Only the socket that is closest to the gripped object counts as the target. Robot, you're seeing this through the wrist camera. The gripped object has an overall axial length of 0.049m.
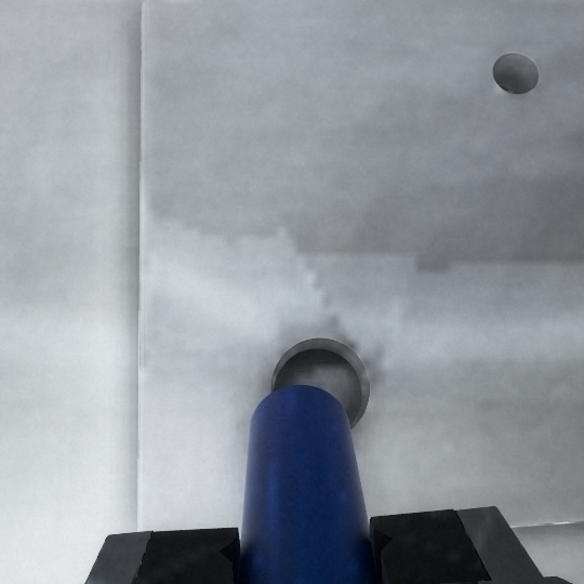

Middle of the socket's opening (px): (320, 387)
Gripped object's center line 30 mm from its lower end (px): (306, 554)
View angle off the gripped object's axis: 28 degrees
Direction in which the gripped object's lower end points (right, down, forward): [-0.03, -0.18, 0.98]
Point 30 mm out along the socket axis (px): (329, 369)
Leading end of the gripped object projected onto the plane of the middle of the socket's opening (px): (299, 431)
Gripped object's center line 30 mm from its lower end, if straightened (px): (303, 424)

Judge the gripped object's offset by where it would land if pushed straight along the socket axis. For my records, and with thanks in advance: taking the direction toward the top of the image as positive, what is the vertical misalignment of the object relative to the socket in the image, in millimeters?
-7.2 mm

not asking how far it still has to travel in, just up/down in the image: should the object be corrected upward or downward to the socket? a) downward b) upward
b

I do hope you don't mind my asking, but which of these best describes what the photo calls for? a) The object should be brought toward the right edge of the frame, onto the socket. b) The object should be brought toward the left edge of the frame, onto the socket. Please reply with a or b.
a

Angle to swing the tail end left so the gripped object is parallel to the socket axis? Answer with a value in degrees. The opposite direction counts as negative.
+1

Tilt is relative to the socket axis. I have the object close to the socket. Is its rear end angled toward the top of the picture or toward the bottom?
Bottom

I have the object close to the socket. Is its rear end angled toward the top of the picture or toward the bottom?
Bottom
